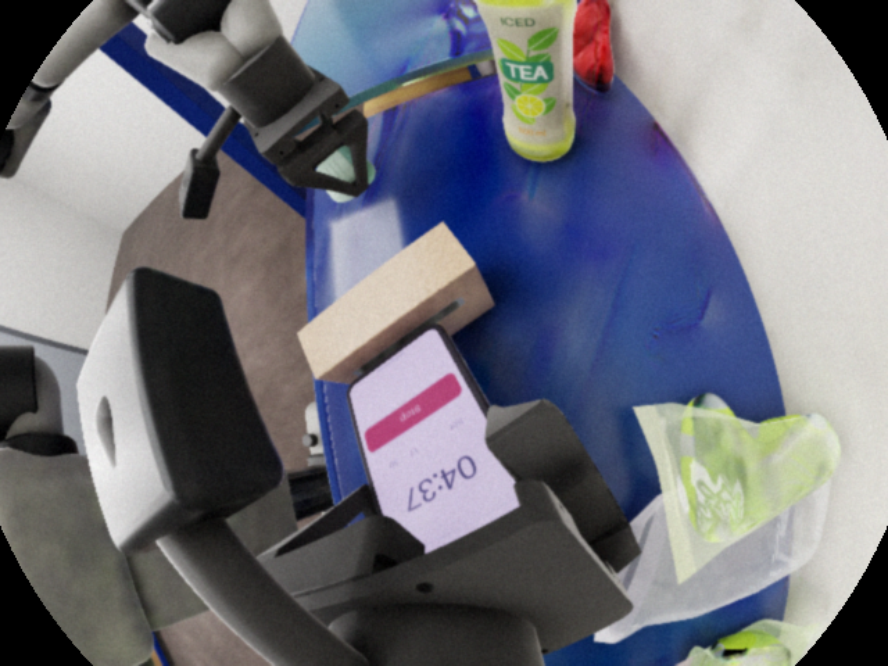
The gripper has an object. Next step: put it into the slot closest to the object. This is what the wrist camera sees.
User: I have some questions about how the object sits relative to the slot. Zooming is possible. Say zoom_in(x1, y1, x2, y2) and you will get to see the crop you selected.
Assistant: zoom_in(160, 240, 540, 620)
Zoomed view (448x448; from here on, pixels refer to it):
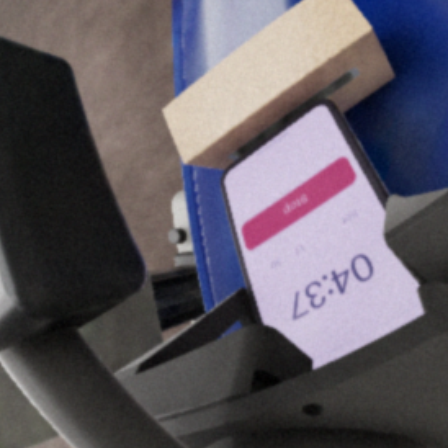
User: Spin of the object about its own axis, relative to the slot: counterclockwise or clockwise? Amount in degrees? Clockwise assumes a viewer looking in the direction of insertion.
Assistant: 0°
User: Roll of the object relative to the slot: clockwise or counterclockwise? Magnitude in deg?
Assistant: 0°
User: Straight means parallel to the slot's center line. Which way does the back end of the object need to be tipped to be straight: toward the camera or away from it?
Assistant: The back end needs to be tipped away from the camera.
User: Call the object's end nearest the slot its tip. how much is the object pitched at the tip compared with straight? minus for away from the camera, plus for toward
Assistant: -24°
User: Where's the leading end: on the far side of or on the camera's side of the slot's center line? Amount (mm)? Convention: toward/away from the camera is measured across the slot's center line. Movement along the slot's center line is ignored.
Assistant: Hard to tell from this view: somewhere between 7.0 mm to the camera's side and 4.0 mm to the far side. A closer look or another angle would help.
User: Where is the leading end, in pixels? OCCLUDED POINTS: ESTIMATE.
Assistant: (273, 137)
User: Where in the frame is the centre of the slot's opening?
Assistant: (292, 116)
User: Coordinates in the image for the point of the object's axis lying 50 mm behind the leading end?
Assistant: (301, 209)
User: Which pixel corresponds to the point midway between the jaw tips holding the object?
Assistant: (321, 256)
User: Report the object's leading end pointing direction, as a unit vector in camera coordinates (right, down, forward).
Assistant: [-0.36, -0.63, 0.69]
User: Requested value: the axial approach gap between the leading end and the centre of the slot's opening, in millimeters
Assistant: 6.9 mm
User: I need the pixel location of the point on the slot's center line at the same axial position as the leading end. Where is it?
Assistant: (297, 126)
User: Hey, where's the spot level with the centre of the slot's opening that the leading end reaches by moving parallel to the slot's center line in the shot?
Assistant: (267, 127)
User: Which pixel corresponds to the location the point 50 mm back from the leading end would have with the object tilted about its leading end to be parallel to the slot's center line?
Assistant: (318, 217)
